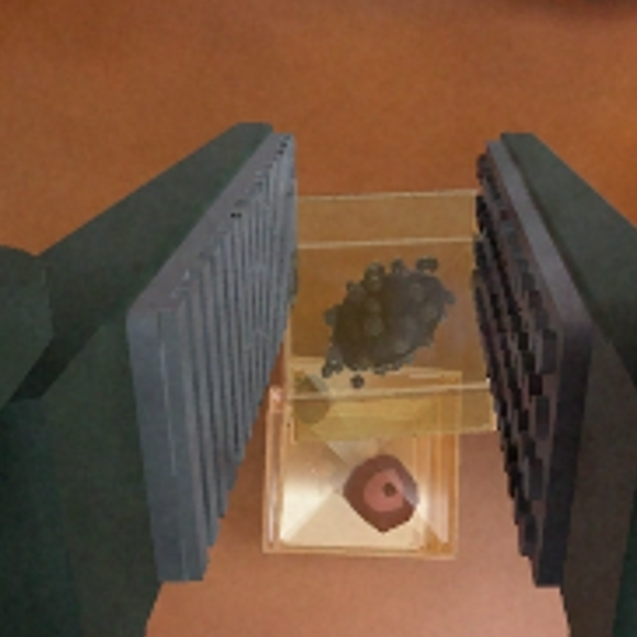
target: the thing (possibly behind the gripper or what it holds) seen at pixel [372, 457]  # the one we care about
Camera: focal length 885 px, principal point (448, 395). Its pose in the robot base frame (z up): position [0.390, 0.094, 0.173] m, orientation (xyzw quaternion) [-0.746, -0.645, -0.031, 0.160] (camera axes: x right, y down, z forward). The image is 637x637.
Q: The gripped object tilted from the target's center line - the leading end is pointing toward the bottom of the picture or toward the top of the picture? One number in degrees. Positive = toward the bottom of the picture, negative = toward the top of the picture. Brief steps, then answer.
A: Leading end at (387, 336)
10 mm back along its center line: (387, 307)
If it were straight, that would be at (401, 317)
The difference has a component of 9.7 px toward the top of the picture
At about 7.01 px/mm, that's 9.7 / 7.01 = 1.4 mm
Its back end leans asin(1.4 / 10) = 8° that way, so its leading end points toward the bottom of the picture
=> 8
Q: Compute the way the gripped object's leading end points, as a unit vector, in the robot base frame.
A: [0.17, 0.17, -0.97]
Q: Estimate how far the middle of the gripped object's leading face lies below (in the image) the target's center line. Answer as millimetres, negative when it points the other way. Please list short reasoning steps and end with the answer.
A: Leading end at (387, 336), target at (372, 457)
Gap along the axis ≈ 16.8 mm
Pushed straight on, it lands at (368, 363)
Its miss has a component of 93.6 px toward the top of the picture
Scale that way ≈ 5.99 px/mm
Offset = 93.6 / 5.99 = 15.6 mm
=> -15.6
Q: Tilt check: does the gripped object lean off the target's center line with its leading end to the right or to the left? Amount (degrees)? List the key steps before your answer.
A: Leading end at (387, 336)
10 mm back along its center line: (387, 307)
If it were straight, that would be at (401, 317)
The difference has a component of 14.0 px to the left
At about 7.2 px/mm, that's 14.0 / 7.2 = 1.9 mm
Its back end leans asin(1.9 / 10) = 11° that way, so its leading end points to the right
=> 11° right
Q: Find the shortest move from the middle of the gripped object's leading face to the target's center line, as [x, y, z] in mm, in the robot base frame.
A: [15.5, -1.8, 0.0]
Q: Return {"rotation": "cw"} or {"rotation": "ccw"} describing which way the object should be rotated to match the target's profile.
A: {"rotation": "cw"}
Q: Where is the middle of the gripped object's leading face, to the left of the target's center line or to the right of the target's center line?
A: left
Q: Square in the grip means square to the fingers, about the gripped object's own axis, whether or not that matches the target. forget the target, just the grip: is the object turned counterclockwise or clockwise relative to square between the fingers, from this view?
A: counterclockwise
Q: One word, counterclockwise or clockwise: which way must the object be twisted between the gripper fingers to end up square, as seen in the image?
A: clockwise
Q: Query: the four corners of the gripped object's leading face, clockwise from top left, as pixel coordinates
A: (284, 246), (476, 237), (497, 432), (289, 445)
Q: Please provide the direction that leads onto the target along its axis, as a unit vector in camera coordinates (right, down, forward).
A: [-0.25, 0.20, 0.95]
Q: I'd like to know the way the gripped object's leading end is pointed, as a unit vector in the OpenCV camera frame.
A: [-0.06, 0.34, 0.94]
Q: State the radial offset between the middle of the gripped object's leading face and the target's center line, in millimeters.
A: 15.6
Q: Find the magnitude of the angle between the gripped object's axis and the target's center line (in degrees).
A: 14
